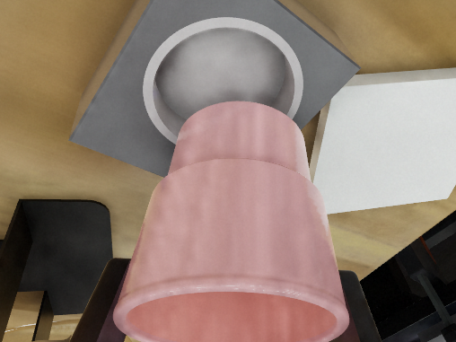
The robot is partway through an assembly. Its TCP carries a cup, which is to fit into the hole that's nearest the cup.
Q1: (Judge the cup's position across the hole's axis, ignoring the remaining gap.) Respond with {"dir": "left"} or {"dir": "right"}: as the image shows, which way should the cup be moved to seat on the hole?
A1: {"dir": "left"}
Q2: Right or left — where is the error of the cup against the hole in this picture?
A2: Right
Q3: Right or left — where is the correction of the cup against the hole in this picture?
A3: Left
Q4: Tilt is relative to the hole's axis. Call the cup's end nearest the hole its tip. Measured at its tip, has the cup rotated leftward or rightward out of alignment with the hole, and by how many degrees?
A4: Rightward, 11°
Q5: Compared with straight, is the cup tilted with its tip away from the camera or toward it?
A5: It's tilted with its tip toward the camera.
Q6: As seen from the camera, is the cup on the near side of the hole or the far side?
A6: far
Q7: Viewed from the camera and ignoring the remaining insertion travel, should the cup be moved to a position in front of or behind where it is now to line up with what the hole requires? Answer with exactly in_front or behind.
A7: in_front
